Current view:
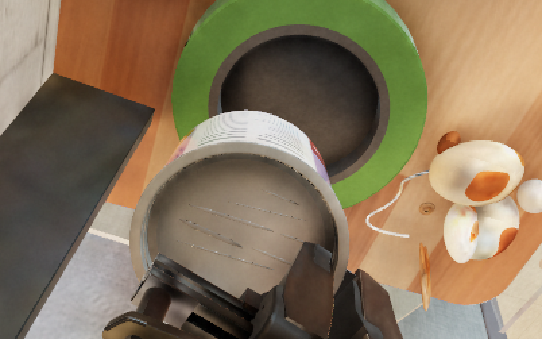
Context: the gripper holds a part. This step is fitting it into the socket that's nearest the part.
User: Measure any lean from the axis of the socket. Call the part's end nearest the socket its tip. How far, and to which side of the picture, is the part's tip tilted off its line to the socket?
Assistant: 2° to the left
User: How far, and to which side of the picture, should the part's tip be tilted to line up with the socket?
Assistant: 2° to the right
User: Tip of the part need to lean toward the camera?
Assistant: Yes
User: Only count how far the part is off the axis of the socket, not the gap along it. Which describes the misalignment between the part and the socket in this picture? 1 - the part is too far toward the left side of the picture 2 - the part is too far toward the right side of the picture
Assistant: 1
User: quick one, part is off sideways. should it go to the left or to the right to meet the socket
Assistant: to the right
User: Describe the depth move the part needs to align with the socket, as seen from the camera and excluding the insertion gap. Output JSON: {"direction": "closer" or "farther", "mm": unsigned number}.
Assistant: {"direction": "closer", "mm": 17.3}
